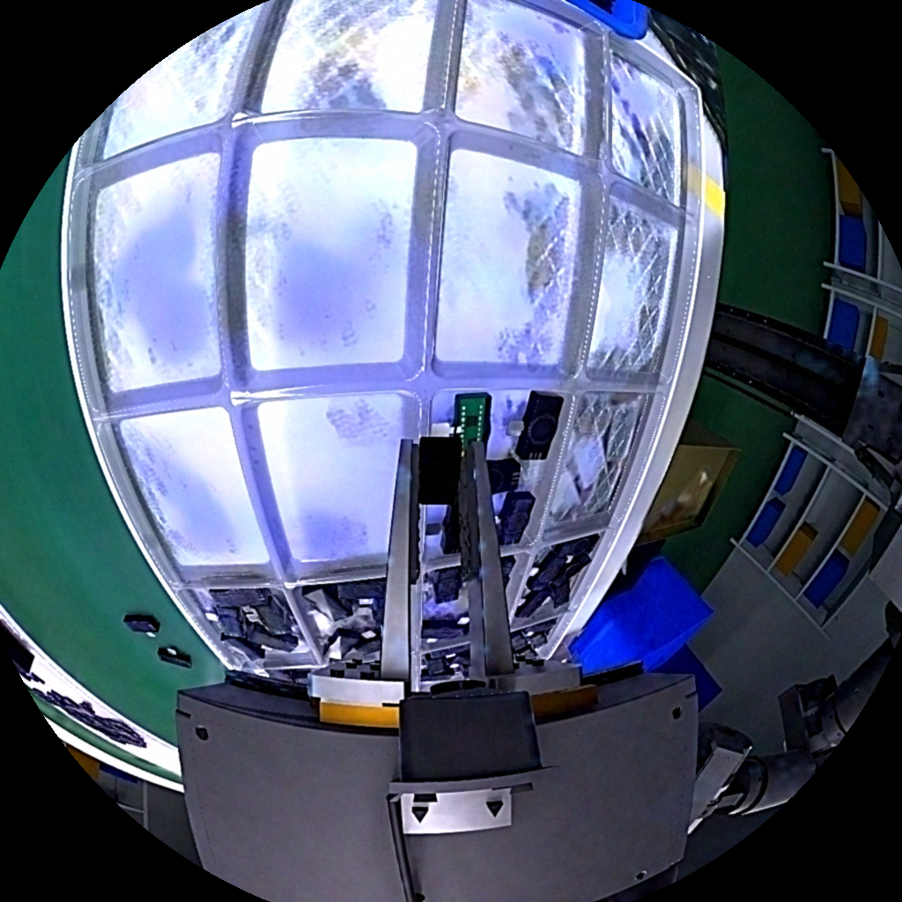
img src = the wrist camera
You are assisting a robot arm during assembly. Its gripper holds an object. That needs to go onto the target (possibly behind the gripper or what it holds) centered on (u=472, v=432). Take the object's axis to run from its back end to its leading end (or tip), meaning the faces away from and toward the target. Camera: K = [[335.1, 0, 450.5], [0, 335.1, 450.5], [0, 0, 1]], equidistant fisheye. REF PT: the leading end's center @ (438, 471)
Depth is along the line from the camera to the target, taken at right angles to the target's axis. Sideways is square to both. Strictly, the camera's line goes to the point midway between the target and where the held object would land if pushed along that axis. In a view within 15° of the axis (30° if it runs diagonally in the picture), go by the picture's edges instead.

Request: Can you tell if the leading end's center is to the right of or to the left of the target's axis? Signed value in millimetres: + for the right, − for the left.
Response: -20
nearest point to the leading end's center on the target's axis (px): (488, 451)

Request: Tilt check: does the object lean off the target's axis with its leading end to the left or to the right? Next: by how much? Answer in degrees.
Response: 16° right

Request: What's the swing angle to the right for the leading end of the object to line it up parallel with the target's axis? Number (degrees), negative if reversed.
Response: -16
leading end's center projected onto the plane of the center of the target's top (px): (428, 450)
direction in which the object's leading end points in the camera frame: [-0.06, -0.63, 0.77]
